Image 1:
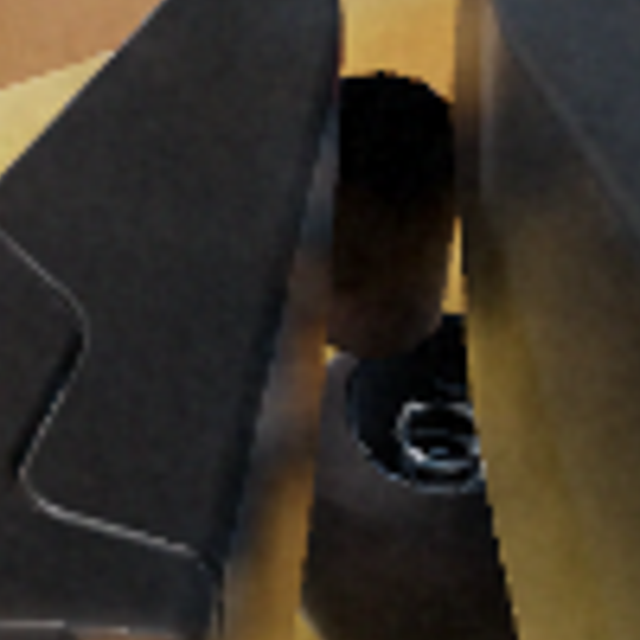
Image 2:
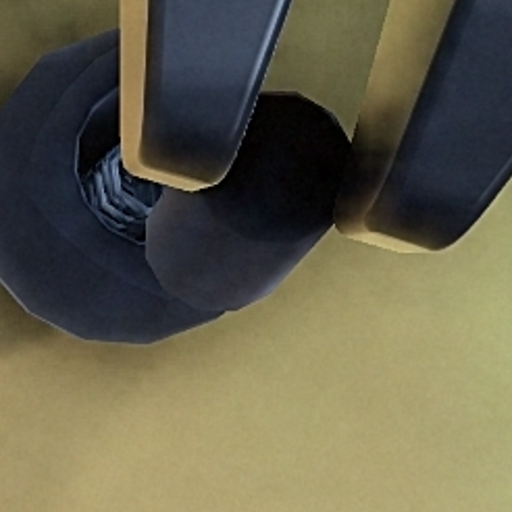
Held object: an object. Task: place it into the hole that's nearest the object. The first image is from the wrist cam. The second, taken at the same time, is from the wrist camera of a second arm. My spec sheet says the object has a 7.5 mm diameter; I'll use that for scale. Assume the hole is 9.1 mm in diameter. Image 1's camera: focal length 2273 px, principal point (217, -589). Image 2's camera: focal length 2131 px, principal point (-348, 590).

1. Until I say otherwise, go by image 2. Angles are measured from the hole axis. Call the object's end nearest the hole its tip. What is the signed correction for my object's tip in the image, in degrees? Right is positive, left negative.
-4°
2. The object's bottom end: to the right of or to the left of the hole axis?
Right
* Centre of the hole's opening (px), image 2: (161, 159)
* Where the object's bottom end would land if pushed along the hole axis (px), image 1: (369, 333)
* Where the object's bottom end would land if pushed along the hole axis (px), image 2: (200, 253)
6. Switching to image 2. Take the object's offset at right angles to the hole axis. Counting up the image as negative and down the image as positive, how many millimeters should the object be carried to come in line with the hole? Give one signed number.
-5.1 mm
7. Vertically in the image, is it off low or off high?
Low
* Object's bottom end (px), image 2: (215, 244)
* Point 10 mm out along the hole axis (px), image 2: (216, 114)
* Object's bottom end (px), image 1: (367, 296)
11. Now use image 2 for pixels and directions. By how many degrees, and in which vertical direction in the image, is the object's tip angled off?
7° down
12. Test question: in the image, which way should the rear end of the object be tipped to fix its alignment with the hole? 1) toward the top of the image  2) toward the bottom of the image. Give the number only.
2
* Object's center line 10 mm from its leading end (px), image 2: (262, 182)
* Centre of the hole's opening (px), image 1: (445, 404)
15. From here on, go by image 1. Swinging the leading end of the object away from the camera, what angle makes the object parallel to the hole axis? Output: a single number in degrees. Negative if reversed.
-5
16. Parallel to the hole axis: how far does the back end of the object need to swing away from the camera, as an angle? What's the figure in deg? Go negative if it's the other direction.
5
